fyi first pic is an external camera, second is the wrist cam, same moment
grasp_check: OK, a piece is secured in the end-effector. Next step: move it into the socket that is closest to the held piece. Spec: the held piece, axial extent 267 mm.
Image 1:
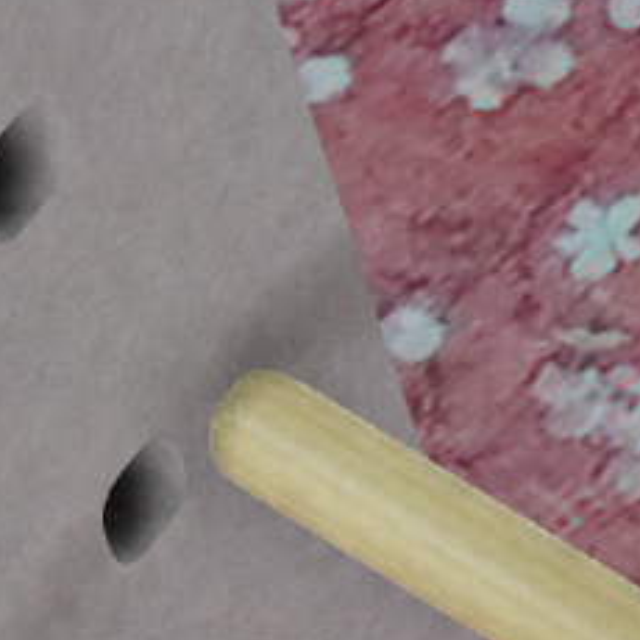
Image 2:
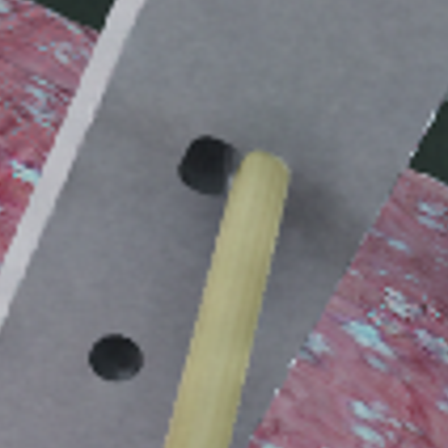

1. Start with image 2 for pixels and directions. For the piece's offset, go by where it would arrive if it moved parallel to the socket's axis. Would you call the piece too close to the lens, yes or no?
Yes

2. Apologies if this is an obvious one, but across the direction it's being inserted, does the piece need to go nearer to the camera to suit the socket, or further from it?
further

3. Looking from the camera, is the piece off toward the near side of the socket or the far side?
Near side

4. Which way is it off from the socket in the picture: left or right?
Right

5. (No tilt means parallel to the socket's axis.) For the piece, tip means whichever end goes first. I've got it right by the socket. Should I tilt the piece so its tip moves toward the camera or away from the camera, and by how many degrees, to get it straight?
Tip away from the camera, 15°

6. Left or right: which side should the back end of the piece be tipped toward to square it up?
Right

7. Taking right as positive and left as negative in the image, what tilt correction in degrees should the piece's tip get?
-5°

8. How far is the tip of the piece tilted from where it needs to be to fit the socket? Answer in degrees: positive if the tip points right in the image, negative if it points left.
+5°
